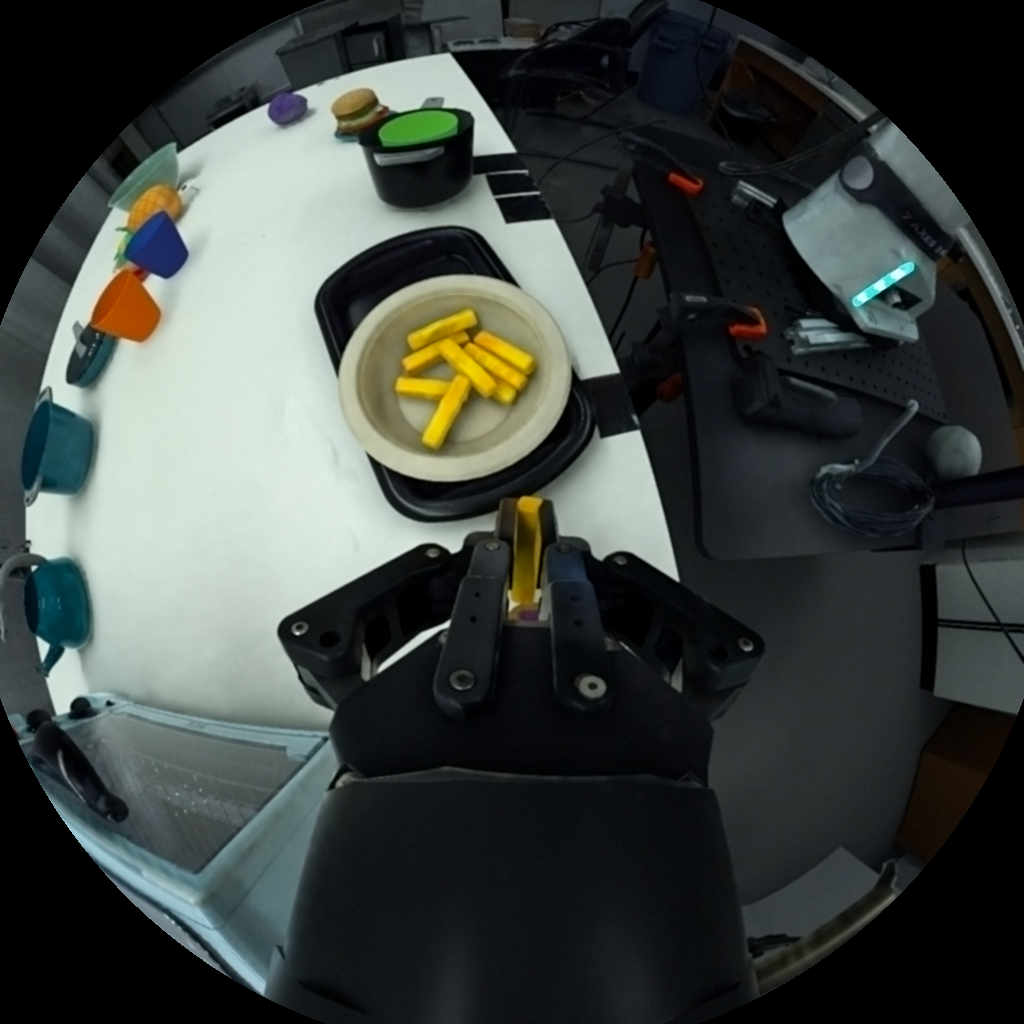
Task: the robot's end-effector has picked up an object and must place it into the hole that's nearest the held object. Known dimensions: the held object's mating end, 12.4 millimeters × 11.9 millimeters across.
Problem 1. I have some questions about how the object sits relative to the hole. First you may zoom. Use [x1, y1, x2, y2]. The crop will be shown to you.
[430, 490, 610, 670]
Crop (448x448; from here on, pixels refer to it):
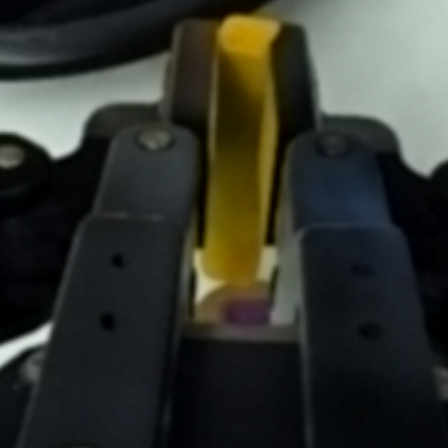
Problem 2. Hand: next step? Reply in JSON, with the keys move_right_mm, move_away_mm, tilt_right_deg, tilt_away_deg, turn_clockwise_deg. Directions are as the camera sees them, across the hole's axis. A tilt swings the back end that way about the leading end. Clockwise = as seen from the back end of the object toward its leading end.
{"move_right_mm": 7.1, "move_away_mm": 4.8, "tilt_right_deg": 1, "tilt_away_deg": 0, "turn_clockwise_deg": -16}
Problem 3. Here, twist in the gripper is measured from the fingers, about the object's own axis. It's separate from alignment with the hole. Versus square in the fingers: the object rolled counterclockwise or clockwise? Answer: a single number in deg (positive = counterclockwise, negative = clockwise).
-13
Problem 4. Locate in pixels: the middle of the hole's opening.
(259, 324)
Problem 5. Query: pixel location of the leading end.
(231, 269)
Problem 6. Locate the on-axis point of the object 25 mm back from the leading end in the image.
(240, 167)
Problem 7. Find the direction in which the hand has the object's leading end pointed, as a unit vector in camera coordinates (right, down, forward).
[-0.05, 0.88, 0.47]
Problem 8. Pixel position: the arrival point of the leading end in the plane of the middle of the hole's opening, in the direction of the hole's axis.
(224, 336)
